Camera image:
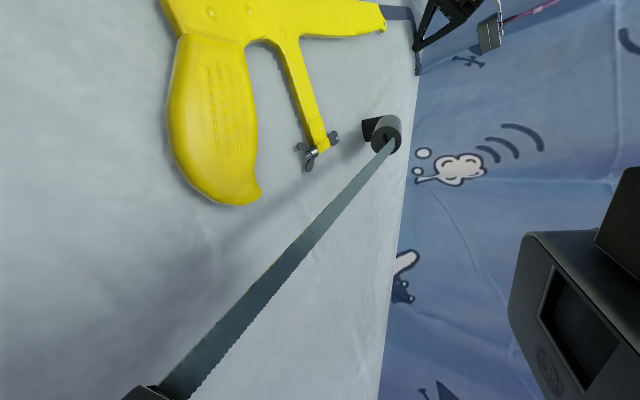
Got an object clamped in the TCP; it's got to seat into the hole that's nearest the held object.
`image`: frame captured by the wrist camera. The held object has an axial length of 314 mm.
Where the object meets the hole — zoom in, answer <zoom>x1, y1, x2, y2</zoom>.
<zoom>360, 90, 460, 190</zoom>
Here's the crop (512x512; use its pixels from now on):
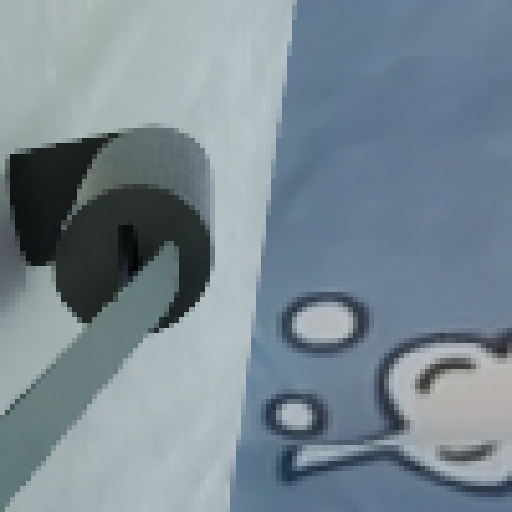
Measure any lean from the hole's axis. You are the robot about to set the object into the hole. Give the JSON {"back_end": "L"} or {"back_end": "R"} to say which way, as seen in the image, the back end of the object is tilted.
{"back_end": "L"}
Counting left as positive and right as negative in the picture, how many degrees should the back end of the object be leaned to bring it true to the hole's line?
-14°
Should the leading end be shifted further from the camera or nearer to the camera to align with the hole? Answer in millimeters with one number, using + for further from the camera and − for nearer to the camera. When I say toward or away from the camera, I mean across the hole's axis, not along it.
+1.9
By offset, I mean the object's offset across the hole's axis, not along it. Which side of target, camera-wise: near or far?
Near.
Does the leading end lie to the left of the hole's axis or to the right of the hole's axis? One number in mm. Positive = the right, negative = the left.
+7.9
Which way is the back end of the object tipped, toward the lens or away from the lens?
Away from the lens
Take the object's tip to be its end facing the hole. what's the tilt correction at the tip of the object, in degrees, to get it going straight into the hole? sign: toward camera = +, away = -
-4°
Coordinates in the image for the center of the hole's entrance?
(131, 265)
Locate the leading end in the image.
(177, 266)
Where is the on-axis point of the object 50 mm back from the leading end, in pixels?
(75, 381)
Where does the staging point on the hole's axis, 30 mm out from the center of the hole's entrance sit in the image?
(119, 320)
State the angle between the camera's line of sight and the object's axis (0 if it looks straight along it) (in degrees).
24 degrees
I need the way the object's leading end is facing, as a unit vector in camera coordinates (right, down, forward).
[0.54, -0.53, 0.66]
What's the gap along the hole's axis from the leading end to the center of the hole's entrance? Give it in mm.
Hard to tell at this size: about 0 to 17 mm. A closer look would help.
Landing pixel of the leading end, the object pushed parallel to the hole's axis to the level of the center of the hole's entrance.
(178, 257)
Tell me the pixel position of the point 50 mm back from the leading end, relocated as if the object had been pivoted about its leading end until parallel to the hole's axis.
(167, 373)
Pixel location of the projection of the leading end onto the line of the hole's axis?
(129, 273)
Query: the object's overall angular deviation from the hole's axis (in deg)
15 degrees
